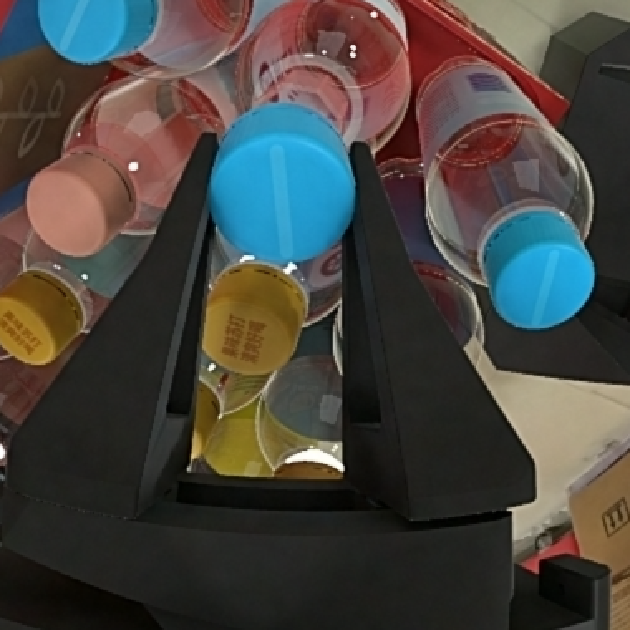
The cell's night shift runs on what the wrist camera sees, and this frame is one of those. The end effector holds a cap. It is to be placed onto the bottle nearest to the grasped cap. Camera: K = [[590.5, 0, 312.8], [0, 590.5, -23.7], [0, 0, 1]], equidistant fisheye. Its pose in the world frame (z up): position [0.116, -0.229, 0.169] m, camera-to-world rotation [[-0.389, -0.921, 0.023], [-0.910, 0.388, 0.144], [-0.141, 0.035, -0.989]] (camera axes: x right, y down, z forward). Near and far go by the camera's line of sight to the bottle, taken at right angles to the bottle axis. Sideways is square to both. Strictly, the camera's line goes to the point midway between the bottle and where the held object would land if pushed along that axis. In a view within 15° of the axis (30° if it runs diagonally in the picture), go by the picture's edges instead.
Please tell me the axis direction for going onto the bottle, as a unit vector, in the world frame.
[0.00, 0.00, -1.00]
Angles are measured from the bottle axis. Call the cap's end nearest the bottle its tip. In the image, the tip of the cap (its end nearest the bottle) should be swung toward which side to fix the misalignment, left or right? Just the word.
right
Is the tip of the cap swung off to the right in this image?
No.
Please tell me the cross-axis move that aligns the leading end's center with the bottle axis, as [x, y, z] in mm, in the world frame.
[3.6, -1.7, 0.0]
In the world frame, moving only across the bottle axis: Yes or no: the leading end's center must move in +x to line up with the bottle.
yes
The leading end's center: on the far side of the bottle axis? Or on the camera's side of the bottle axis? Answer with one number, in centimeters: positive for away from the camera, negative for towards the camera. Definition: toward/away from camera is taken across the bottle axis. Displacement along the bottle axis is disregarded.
+0.35
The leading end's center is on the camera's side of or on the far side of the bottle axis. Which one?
far side
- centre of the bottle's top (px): (295, 128)
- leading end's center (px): (282, 165)
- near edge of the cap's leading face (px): (313, 110)
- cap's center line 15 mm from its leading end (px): (282, 192)
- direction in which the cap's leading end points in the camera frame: [-0.05, -0.05, 1.00]
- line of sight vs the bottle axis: 19.4 degrees
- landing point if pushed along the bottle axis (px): (295, 143)
